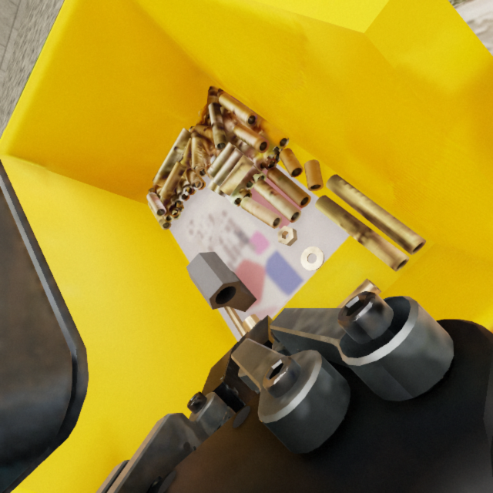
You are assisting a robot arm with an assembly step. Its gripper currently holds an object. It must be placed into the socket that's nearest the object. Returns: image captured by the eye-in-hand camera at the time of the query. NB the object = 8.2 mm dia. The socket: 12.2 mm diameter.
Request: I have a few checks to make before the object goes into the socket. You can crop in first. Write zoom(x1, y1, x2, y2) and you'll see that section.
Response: zoom(180, 250, 280, 350)
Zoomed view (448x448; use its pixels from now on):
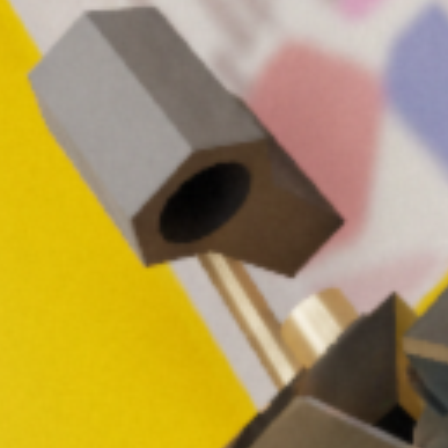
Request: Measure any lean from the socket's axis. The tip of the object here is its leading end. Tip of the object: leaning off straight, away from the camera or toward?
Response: Toward
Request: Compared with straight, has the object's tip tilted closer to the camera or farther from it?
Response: Closer to the camera.
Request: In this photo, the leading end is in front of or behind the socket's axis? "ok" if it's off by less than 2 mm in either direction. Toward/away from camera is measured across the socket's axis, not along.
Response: Behind
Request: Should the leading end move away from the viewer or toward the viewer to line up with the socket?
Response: Toward
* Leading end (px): [310, 313]
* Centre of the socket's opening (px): [205, 203]
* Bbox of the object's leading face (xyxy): [279, 287, 341, 338]
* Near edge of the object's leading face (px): [302, 302]
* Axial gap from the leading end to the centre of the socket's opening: 15 mm
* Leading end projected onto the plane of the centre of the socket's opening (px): [239, 222]
